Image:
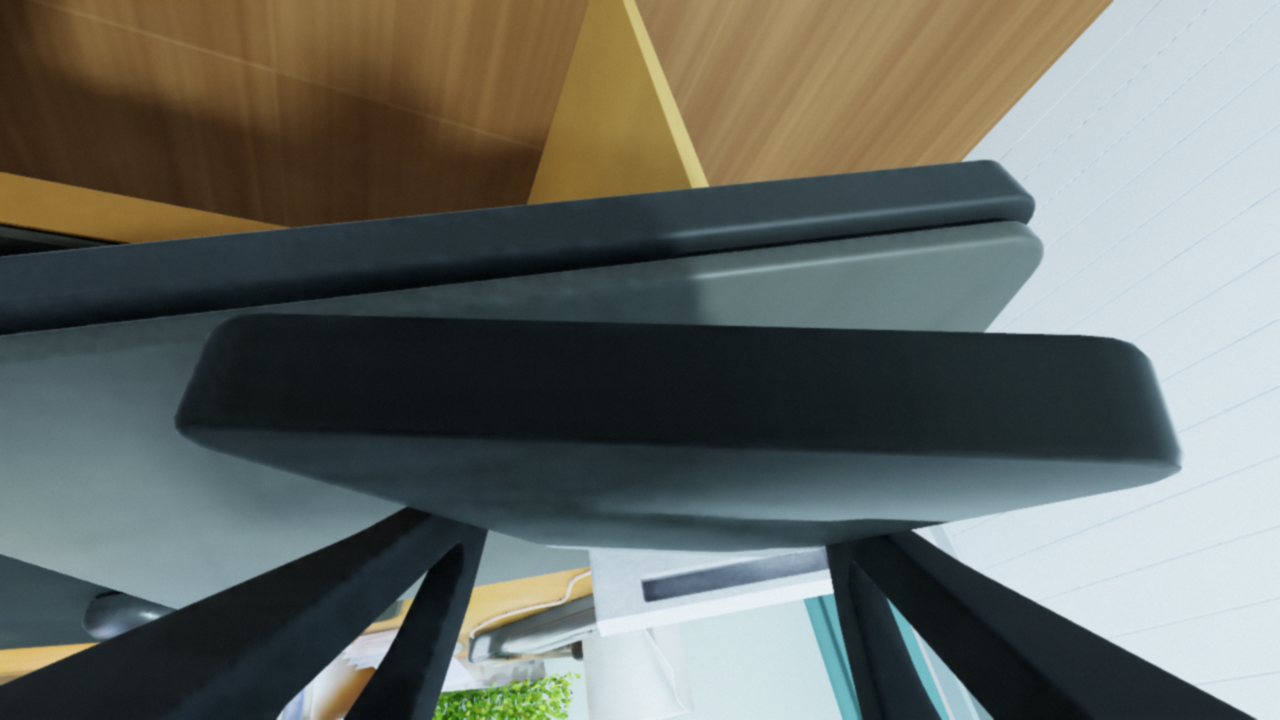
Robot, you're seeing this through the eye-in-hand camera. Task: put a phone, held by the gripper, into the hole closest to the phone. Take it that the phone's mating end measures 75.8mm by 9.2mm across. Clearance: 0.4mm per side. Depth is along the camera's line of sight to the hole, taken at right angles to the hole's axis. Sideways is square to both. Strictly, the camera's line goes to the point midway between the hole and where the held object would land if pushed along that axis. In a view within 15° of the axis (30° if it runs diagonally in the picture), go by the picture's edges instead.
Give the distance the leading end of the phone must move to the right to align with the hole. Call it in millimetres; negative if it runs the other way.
31.8
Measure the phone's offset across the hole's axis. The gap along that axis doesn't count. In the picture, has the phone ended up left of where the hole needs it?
Yes
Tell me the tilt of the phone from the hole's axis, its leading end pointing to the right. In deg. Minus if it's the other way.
-4
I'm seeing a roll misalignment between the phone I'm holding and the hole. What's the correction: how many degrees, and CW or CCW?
12° CCW
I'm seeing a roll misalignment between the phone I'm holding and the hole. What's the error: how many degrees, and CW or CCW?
12° CW
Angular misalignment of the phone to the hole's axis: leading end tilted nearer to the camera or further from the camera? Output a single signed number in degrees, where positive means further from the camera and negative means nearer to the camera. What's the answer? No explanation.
14
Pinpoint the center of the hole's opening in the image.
x=739, y=571
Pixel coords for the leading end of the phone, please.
x=657, y=539
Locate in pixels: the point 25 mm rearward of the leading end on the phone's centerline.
x=657, y=533
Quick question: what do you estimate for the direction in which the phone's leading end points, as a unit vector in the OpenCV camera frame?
[0.03, 0.38, 0.92]
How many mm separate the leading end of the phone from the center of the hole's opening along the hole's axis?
25.9 mm
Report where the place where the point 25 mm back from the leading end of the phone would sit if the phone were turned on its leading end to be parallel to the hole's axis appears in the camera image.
x=658, y=513
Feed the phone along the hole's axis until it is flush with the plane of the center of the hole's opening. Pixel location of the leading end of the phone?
x=655, y=560
